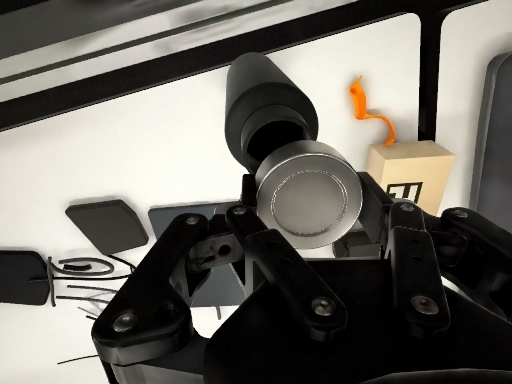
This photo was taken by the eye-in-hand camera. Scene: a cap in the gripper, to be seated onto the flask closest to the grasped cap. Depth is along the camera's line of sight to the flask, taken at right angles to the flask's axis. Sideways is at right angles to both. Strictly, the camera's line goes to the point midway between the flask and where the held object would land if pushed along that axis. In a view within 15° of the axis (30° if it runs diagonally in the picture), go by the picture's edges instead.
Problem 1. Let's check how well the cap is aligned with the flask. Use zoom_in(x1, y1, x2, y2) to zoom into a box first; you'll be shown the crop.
zoom_in(180, 30, 370, 220)
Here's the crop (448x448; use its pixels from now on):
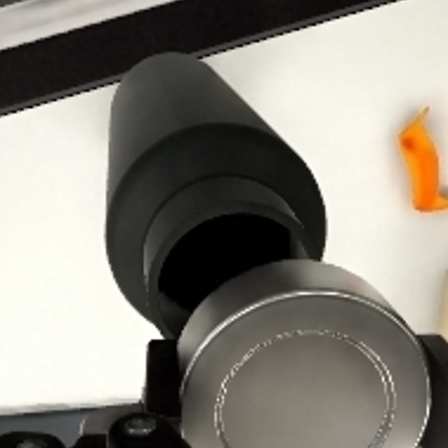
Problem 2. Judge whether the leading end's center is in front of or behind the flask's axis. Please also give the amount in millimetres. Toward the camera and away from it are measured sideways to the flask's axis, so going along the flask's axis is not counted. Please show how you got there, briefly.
Leading end at (288, 371), flask at (235, 291)
Gap along the axis ≈ 28.8 mm
Pushed straight on, it lands at (267, 321)
Its miss has a component of 40.2 px away from the viewer
Scale that way ≈ 3.27 px/mm
Offset = 40.2 / 3.27 = 12.3 mm
Answer: behind, 12.3 mm
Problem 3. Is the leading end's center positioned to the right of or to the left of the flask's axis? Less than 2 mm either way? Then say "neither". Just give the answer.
right
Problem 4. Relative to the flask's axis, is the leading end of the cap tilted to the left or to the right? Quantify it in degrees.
right, 1°
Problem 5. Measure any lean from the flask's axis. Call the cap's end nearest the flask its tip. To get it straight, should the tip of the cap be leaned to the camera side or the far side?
Lean it 5° to the camera side.
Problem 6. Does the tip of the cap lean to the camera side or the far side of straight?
It leans to the far side, by 5°.
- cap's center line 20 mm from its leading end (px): (303, 410)
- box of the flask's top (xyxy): [147, 202, 323, 368]
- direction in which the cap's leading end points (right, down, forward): [-0.02, -0.43, 0.90]
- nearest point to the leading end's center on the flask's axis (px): (253, 338)
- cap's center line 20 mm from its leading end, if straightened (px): (307, 416)
